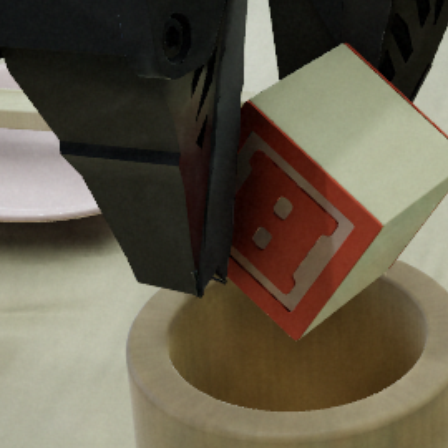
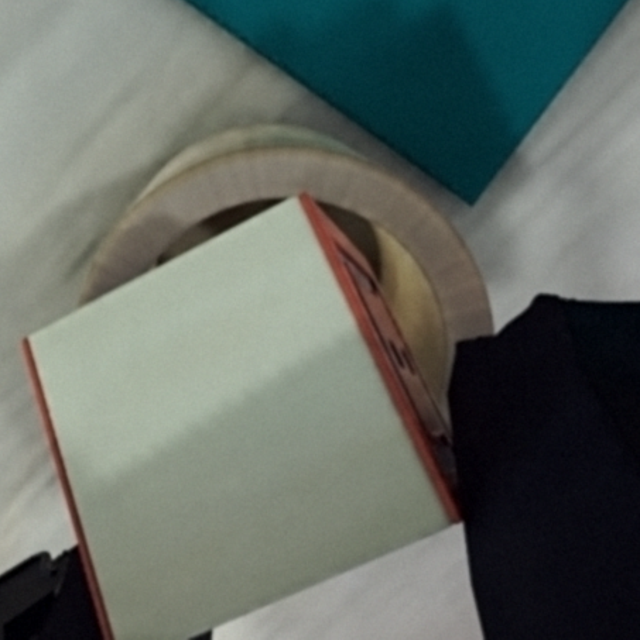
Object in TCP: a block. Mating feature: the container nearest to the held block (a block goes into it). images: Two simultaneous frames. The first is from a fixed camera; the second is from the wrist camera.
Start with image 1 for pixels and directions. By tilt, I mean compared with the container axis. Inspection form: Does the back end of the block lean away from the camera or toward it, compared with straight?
The back end leans 14° toward the camera.
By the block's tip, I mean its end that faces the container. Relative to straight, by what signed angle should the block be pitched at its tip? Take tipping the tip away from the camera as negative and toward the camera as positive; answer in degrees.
+14°
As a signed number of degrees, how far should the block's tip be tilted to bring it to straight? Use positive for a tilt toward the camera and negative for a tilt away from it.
+14°
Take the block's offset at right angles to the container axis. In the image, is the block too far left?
Yes
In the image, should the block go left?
No
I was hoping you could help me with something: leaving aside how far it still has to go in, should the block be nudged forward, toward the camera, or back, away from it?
forward
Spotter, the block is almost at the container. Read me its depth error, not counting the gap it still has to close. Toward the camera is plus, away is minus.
-1.2 mm
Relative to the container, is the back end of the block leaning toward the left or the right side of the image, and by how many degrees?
Toward the right side, 29 degrees
